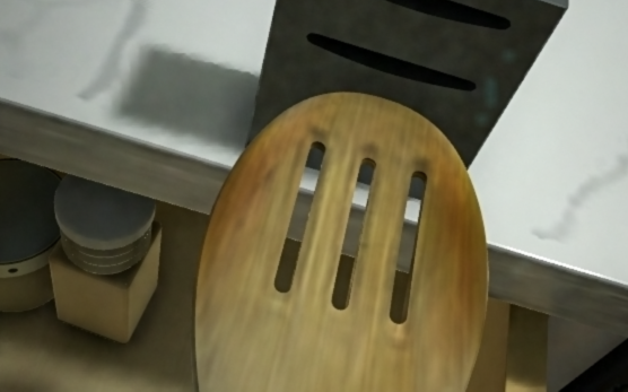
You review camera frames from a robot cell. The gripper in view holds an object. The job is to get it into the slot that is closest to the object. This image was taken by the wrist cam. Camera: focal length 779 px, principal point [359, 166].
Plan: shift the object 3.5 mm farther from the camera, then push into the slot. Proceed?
Yes. It's already straight, so go ahead.
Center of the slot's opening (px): [390, 65]
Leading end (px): [383, 99]
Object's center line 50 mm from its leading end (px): [346, 273]
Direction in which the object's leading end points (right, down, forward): [0.17, -0.78, 0.60]
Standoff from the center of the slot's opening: 15.7 mm
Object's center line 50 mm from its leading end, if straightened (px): [347, 272]
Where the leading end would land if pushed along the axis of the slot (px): [392, 55]
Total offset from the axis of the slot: 3.5 mm
